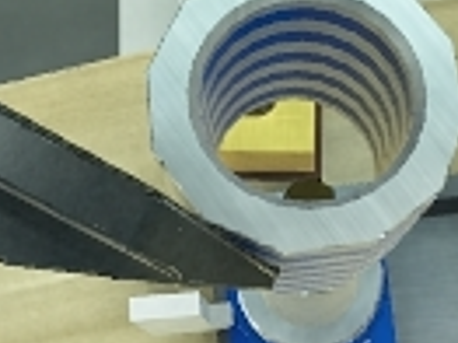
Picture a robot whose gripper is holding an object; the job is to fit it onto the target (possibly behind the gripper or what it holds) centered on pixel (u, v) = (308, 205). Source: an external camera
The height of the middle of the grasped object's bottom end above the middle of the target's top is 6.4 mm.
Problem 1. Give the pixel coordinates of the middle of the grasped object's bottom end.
[294, 177]
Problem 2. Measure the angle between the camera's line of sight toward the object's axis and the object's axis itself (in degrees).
16
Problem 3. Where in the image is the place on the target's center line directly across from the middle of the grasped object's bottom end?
[308, 195]
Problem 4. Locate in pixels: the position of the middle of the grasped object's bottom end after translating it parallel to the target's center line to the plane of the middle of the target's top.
[295, 187]
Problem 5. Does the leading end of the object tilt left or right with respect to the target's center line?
Left
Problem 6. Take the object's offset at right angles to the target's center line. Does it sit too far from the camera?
Yes.
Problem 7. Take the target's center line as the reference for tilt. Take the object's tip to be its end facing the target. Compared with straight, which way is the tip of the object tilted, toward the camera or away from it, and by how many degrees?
Away from the camera, 3°
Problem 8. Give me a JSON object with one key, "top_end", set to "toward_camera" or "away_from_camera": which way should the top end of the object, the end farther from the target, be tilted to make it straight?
{"top_end": "away_from_camera"}
